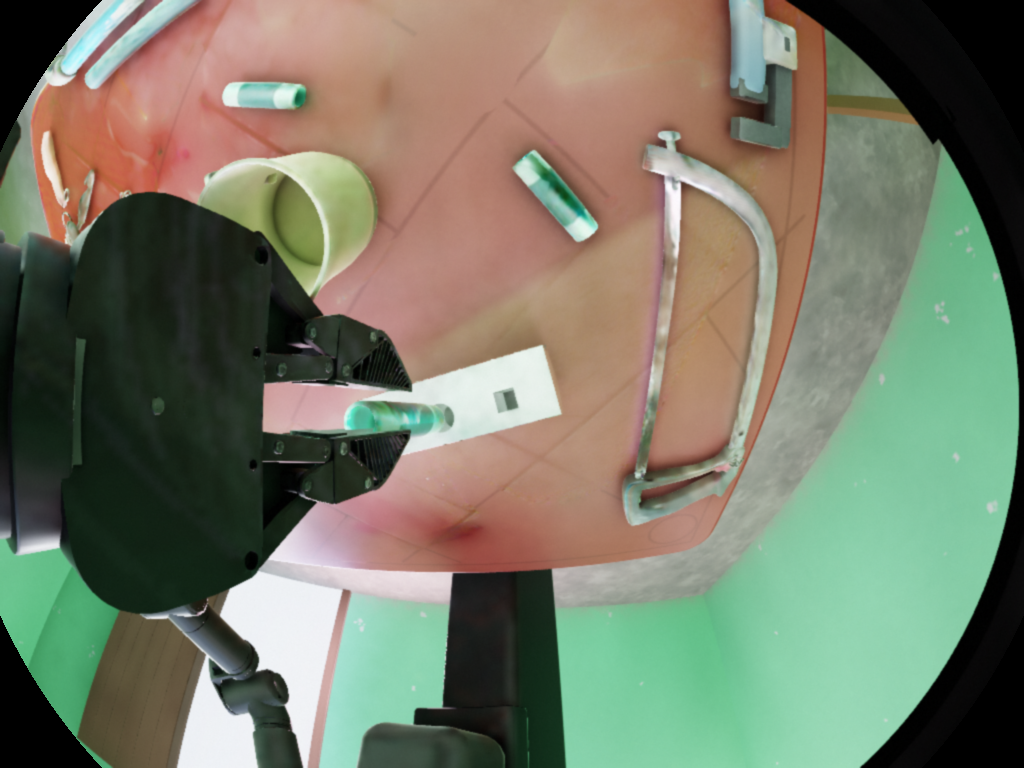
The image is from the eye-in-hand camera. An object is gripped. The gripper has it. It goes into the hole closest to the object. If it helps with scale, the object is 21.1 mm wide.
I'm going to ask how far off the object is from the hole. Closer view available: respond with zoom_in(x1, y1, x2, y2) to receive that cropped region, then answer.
zoom_in(350, 330, 480, 460)
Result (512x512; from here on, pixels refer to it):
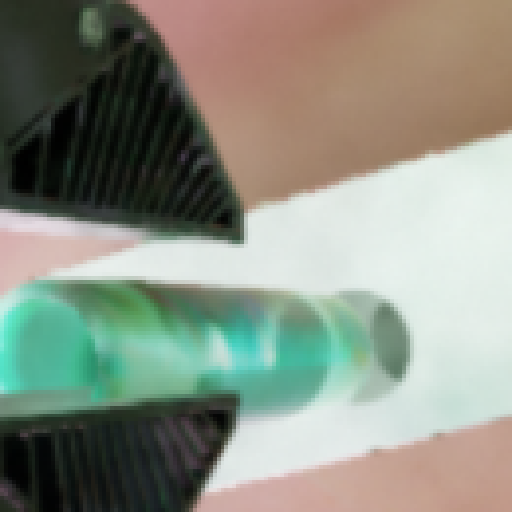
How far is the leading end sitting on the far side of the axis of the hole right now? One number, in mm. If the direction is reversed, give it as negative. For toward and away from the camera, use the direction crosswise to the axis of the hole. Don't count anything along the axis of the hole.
-3.9
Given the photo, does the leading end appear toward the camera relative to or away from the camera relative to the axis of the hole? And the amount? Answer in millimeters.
3.9 mm toward
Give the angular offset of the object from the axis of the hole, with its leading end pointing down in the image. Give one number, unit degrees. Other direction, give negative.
2.6
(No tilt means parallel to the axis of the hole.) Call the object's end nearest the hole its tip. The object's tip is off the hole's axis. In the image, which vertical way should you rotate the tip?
Up
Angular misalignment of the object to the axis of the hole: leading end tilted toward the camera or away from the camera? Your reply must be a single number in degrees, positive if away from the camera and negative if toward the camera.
0.8
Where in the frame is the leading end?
[320, 352]
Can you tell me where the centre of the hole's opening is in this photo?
[356, 346]
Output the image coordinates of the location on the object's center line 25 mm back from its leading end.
[263, 355]
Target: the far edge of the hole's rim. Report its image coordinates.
[304, 355]
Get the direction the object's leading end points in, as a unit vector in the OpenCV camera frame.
[0.16, 0.07, 0.99]
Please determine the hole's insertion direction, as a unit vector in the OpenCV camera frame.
[0.16, 0.02, 0.99]
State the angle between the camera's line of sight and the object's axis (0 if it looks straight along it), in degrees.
20.9
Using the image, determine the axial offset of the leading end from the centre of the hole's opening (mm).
28.8
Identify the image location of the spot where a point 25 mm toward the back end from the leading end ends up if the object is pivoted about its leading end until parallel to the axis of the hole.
[263, 362]
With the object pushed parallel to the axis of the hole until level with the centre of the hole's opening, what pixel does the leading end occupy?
[374, 343]
